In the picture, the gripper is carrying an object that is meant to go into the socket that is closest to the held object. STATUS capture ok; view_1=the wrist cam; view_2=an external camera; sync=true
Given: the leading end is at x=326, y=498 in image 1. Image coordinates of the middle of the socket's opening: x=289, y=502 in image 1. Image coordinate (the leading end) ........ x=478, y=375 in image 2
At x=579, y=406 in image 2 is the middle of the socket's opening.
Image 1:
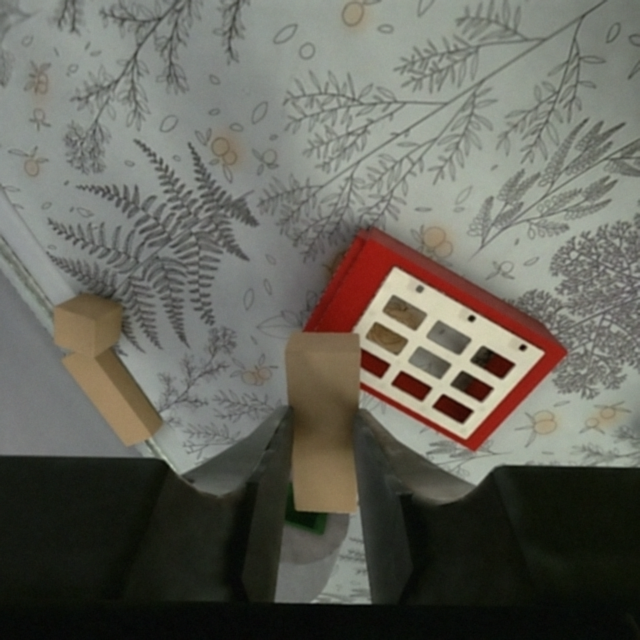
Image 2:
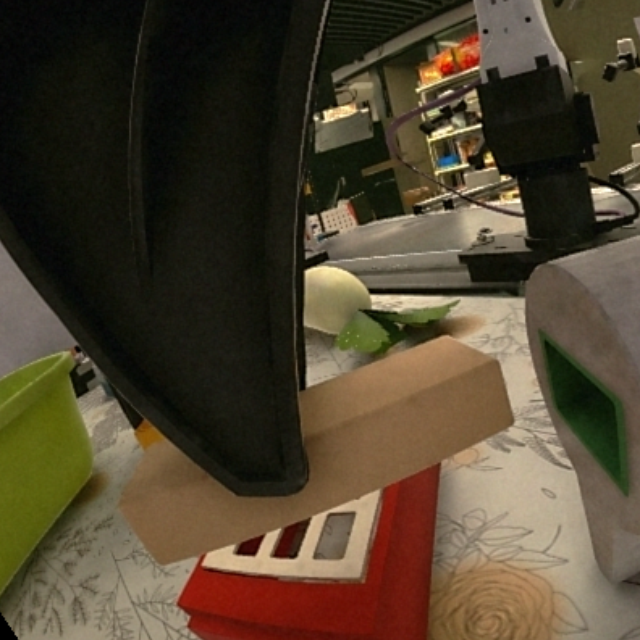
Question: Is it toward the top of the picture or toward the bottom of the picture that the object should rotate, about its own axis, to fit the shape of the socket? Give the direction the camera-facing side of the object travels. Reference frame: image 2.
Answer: Down
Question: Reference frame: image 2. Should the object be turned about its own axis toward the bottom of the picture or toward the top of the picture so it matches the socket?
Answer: Down
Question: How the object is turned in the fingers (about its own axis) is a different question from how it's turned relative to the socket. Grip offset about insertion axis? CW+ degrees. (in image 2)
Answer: +4°
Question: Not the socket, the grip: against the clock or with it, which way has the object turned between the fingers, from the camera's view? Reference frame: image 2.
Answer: with
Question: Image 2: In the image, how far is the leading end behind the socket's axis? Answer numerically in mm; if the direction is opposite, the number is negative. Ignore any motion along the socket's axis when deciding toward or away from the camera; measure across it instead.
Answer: 9
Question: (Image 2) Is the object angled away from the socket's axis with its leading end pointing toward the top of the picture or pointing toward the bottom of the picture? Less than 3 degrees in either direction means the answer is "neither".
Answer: Up
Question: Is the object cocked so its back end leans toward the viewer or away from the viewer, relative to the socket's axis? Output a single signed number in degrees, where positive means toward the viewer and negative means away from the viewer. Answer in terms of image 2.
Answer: 14
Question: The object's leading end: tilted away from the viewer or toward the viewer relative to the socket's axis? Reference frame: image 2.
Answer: Away
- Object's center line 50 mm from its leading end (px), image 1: x=324, y=400
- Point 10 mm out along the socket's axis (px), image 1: x=294, y=486
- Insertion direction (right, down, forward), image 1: [-0.24, 0.88, 0.41]
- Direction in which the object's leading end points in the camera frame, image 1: [0.02, 0.91, 0.42]
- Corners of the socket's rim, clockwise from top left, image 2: x=542, y=336, x=615, y=403, x=621, y=486, x=556, y=408
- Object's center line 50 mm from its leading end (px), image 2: x=252, y=466
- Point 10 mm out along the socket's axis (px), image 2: x=532, y=424
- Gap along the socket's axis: 16 mm
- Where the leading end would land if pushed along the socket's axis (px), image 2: x=546, y=352
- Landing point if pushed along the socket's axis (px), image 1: x=317, y=523
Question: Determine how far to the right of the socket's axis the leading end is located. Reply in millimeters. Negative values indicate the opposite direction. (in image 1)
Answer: 15
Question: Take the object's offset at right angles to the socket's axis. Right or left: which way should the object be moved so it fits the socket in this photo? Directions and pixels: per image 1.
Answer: left
